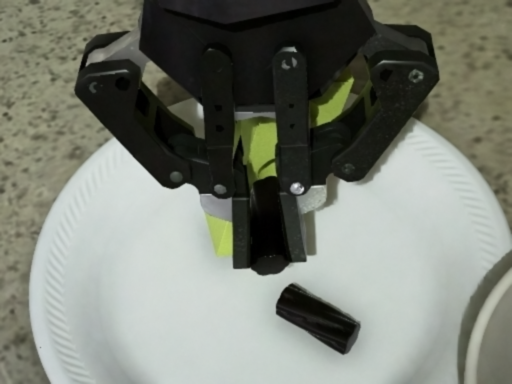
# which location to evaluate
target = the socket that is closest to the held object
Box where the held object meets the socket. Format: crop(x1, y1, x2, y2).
crop(150, 110, 350, 310)
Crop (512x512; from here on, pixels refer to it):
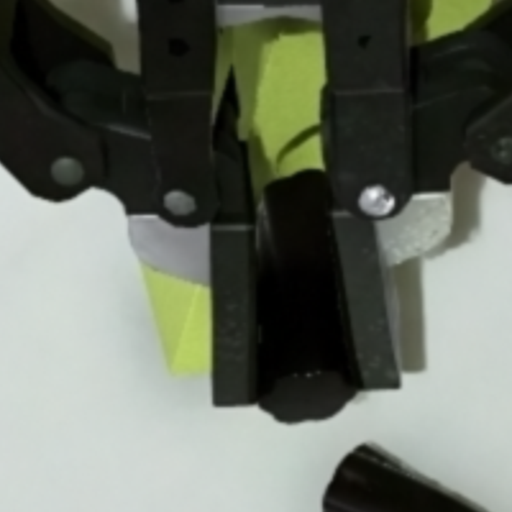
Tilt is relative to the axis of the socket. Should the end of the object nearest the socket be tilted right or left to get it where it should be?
left
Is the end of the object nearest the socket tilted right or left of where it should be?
right
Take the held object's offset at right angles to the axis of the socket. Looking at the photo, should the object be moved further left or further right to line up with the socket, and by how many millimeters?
Further right, 5.7 mm
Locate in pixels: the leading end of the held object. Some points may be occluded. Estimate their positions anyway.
[304, 191]
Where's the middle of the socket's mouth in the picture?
[328, 154]
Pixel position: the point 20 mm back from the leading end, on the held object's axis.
[308, 290]
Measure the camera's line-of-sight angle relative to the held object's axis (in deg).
53.8
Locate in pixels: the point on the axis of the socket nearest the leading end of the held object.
[336, 181]
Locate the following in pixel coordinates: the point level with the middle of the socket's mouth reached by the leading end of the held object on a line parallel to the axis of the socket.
[296, 164]
